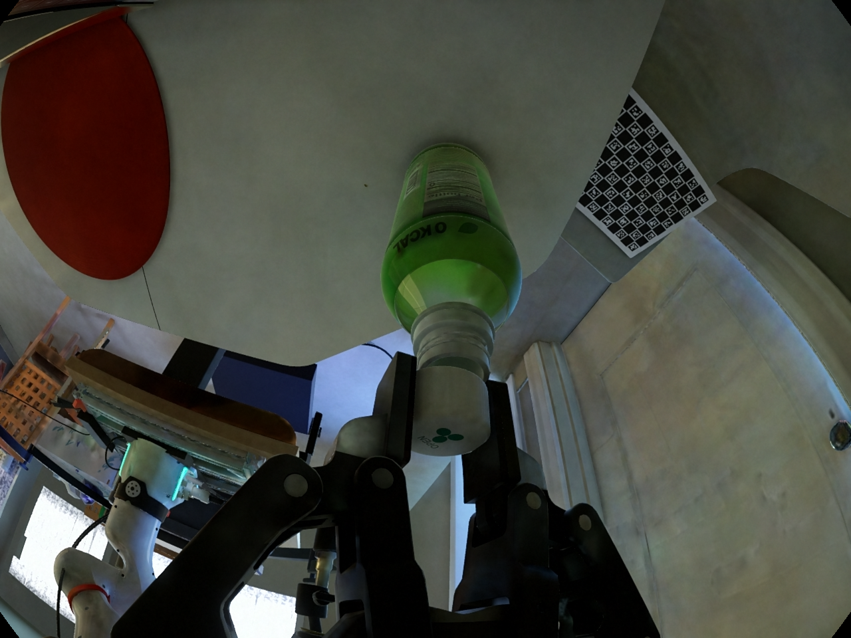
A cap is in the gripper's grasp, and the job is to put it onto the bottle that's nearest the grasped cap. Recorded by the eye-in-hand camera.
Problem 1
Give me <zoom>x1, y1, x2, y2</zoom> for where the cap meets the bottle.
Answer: <zoom>360, 330, 510, 480</zoom>
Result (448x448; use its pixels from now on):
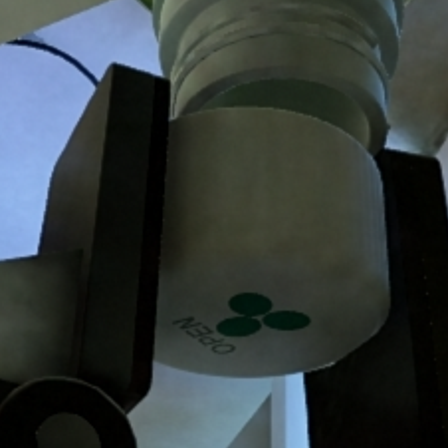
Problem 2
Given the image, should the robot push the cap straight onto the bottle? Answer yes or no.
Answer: No. Tilt the cap's back end 3° toward the viewer, pivoting on its leading end. Shift the cap 4 mm to the right. Then slide it straight on.
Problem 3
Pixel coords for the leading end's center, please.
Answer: [246, 185]
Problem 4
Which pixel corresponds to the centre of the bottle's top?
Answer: [280, 140]
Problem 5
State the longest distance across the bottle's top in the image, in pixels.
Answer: 216 px
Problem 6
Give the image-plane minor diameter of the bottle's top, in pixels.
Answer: 138 px
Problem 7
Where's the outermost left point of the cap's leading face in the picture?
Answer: [112, 185]
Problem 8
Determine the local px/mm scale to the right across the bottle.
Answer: 8.6
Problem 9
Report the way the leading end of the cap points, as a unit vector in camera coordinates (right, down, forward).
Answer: [0.04, -0.69, 0.72]
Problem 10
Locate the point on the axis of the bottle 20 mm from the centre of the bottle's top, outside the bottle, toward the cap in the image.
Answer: [283, 288]
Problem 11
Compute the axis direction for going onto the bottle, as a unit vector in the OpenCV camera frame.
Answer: [0.04, -0.66, 0.75]
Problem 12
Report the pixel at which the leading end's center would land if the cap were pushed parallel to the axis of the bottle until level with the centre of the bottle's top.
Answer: [246, 139]
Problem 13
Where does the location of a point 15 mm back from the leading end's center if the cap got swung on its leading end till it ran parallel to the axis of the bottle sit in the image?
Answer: [244, 300]
